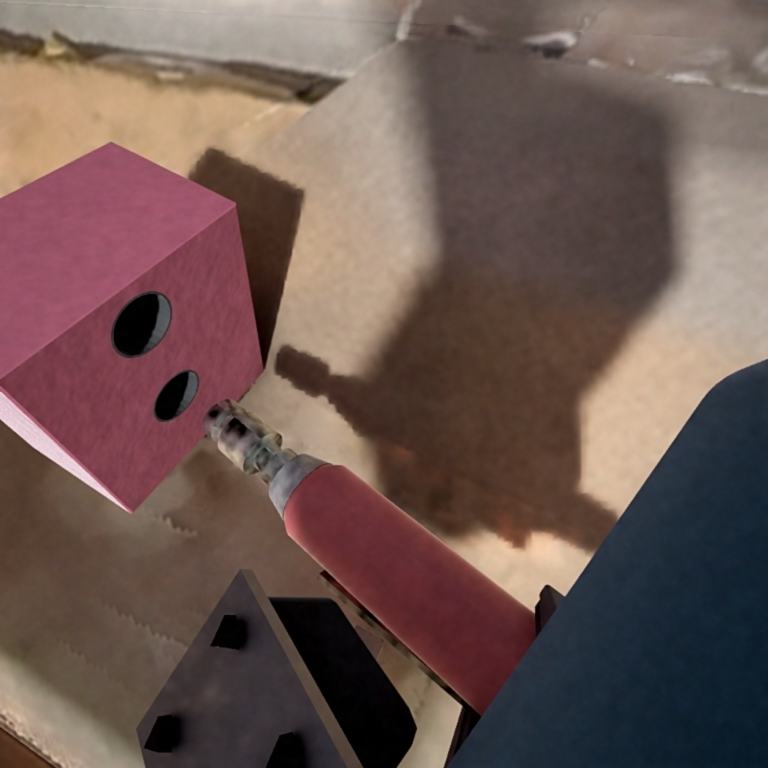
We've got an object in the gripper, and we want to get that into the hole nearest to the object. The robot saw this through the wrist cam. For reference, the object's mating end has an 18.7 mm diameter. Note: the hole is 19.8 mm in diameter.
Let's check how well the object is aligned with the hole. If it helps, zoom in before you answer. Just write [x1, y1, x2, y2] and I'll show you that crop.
[100, 320, 390, 610]
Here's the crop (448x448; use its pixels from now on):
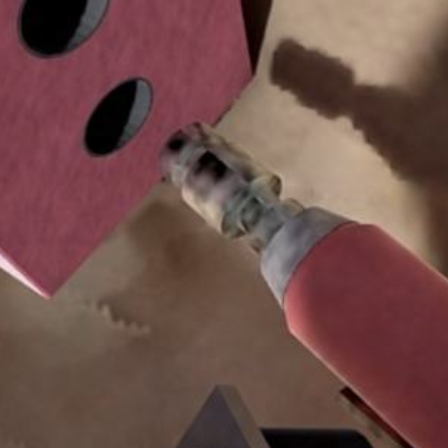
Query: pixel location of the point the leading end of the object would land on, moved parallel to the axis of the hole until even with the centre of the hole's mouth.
(124, 112)
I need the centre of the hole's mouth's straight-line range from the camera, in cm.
18.2 cm
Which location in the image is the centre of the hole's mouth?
(119, 117)
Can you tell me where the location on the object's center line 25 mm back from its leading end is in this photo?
(255, 209)
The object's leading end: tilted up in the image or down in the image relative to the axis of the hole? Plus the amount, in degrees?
up, 8°
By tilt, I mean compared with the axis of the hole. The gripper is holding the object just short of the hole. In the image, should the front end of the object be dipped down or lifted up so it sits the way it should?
down
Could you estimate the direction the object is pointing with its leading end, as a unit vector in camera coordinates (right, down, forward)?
[-0.77, -0.51, 0.38]
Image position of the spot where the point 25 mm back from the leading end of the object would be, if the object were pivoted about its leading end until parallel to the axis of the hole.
(271, 200)
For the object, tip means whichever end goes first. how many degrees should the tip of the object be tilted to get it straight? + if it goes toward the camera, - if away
+10°
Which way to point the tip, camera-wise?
Toward the camera.
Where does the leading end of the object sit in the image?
(183, 147)
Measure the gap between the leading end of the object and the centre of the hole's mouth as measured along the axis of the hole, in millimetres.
17.2 mm
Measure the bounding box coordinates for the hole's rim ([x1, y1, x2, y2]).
[85, 80, 150, 154]
